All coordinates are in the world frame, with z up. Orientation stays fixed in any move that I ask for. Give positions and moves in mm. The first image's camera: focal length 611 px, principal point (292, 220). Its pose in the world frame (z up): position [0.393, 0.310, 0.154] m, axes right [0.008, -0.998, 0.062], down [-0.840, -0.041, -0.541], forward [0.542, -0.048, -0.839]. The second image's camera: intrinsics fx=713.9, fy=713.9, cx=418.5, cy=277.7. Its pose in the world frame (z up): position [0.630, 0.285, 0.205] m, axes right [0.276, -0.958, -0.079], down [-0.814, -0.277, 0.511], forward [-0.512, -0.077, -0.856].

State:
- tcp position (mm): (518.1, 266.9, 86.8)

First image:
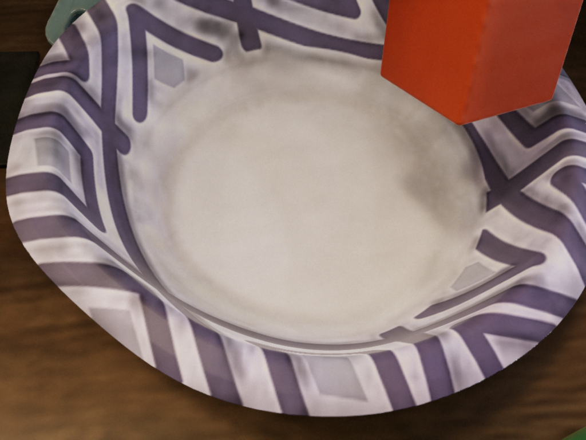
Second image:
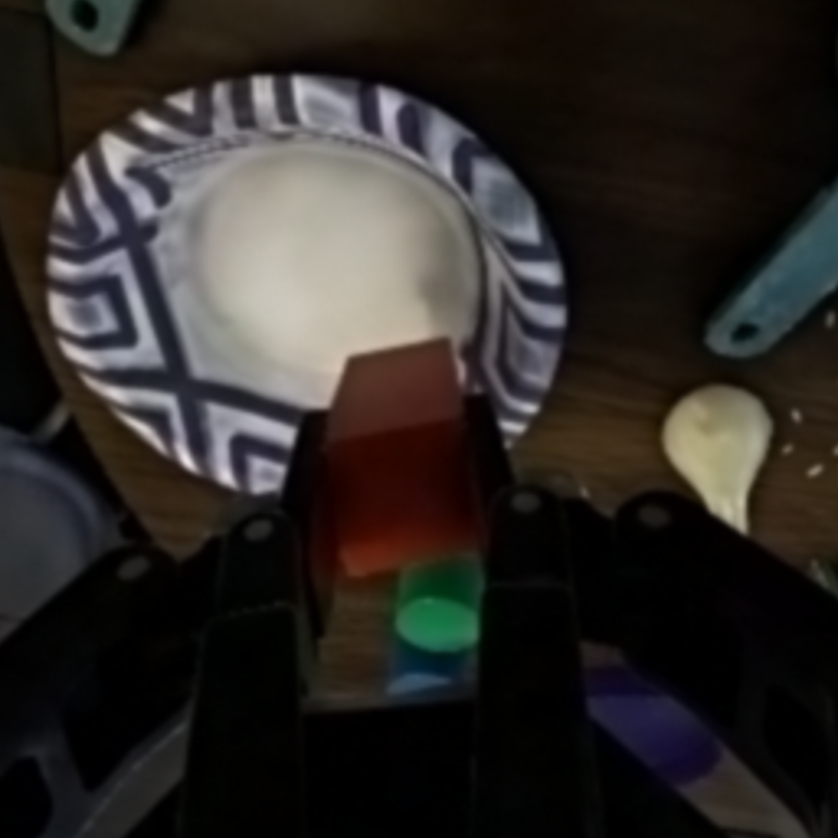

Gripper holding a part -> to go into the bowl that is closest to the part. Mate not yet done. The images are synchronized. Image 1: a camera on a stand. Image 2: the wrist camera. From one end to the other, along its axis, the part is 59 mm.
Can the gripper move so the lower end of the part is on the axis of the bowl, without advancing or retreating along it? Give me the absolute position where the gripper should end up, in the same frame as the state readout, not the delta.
(519.3, 301.0, 86.8)
